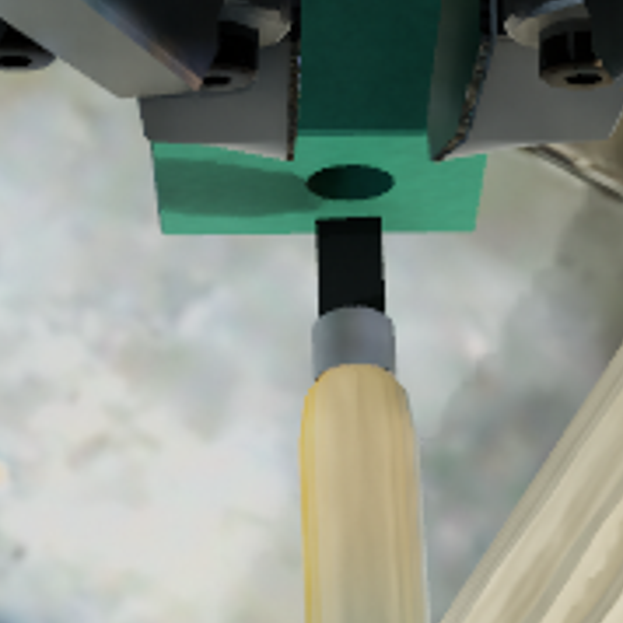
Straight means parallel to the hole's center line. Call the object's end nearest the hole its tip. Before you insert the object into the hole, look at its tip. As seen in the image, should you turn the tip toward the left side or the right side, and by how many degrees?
The right side, 1.6 degrees
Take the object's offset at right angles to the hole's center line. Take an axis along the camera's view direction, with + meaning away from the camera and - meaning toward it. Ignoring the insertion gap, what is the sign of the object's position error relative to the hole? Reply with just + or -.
+
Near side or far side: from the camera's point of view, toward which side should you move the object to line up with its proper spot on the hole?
Near side
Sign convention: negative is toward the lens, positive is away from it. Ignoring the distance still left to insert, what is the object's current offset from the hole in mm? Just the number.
5
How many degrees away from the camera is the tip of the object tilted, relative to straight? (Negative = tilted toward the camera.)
8.9°
